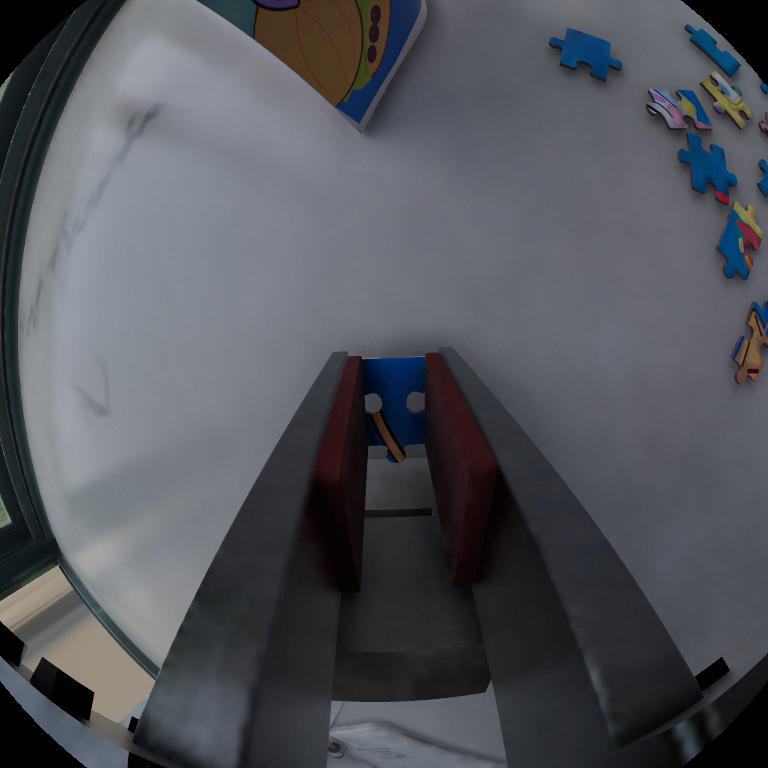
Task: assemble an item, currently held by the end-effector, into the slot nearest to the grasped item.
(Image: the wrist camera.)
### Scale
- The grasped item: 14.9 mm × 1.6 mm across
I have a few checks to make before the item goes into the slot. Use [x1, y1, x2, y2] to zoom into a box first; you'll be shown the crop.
[230, 310, 480, 560]
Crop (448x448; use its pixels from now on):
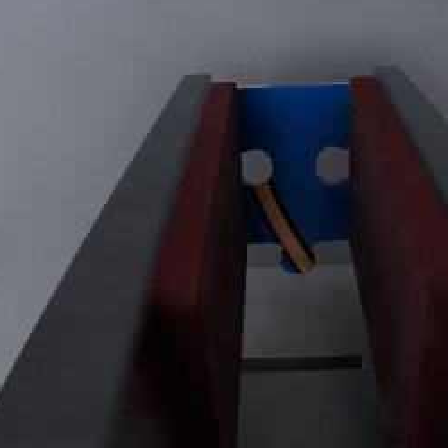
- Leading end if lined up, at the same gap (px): (297, 311)
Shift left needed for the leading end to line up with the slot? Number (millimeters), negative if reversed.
0.2
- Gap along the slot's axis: 7.5 mm
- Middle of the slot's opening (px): (297, 364)
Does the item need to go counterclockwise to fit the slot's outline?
Yes
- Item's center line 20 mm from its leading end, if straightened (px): (296, 123)
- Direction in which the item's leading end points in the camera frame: [0.05, 0.97, 0.22]
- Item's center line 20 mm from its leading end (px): (292, 123)
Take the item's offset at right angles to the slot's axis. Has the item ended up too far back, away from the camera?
Yes
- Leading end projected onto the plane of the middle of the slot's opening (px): (298, 320)
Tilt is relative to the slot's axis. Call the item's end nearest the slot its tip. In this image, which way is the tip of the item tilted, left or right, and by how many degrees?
Right, 1.5 degrees
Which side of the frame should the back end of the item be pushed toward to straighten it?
Right
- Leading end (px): (298, 271)
